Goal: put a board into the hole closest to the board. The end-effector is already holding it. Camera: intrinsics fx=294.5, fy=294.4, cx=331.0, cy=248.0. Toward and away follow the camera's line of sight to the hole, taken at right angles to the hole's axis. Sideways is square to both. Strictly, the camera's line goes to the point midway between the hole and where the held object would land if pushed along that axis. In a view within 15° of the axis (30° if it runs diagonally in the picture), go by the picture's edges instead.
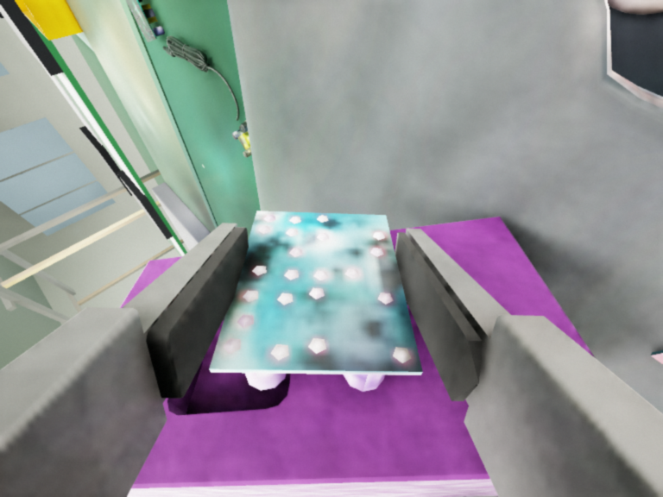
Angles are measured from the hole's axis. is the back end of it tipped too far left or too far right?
right

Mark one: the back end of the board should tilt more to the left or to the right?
left

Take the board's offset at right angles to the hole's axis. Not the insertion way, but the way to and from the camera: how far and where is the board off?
13.8 mm too close to the camera

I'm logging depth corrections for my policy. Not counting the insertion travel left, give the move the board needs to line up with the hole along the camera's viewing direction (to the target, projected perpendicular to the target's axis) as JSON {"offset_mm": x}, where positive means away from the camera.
{"offset_mm": 13.8}

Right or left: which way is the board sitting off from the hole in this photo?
right
